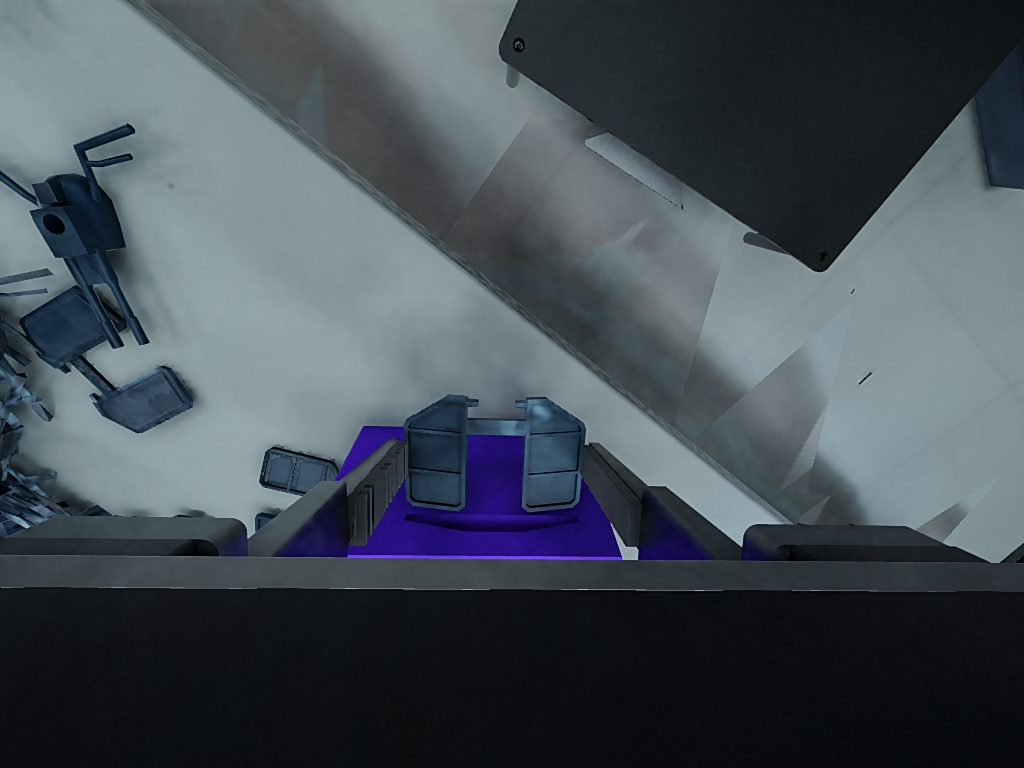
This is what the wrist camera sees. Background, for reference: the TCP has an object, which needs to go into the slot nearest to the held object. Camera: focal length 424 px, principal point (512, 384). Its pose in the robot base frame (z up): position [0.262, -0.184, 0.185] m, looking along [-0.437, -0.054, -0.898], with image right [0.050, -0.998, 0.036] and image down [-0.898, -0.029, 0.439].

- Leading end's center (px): (493, 507)
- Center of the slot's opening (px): (493, 523)
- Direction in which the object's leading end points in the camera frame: [-0.04, 0.96, 0.27]
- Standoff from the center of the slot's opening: 5.3 mm
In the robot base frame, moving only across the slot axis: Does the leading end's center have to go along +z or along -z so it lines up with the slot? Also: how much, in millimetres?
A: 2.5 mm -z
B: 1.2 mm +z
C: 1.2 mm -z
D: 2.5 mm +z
D
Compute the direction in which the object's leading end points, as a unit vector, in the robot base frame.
[-0.98, 0.00, 0.17]
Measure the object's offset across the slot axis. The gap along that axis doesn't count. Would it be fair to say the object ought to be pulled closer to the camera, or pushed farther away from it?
pulled
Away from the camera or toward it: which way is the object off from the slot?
away
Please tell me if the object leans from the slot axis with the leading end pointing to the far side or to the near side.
Near side
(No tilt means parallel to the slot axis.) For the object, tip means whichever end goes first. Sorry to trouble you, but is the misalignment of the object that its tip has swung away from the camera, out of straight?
No
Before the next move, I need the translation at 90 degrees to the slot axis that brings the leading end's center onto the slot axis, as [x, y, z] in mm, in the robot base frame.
[0.0, -0.1, 2.5]
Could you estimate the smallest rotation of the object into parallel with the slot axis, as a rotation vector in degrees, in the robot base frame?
[0, -10, 0]
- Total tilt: 10.0°
